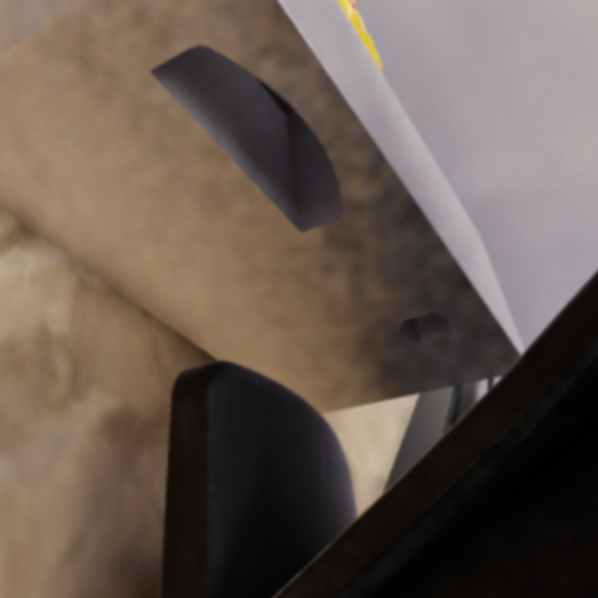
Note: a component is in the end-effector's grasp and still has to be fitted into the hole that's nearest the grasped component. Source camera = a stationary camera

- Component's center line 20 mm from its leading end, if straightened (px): (294, 569)
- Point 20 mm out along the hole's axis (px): (283, 255)
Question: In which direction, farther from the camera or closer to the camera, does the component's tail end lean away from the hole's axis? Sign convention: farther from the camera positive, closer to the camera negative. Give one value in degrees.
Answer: -1
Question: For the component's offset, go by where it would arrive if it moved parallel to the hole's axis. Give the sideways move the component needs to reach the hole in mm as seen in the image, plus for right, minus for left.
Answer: +2.2 mm
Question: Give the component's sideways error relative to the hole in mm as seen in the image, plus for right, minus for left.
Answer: -2.2 mm
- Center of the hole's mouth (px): (271, 145)
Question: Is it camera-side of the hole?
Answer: No.
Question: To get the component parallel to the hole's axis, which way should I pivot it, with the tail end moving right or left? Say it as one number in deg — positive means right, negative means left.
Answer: 0
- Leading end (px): (279, 400)
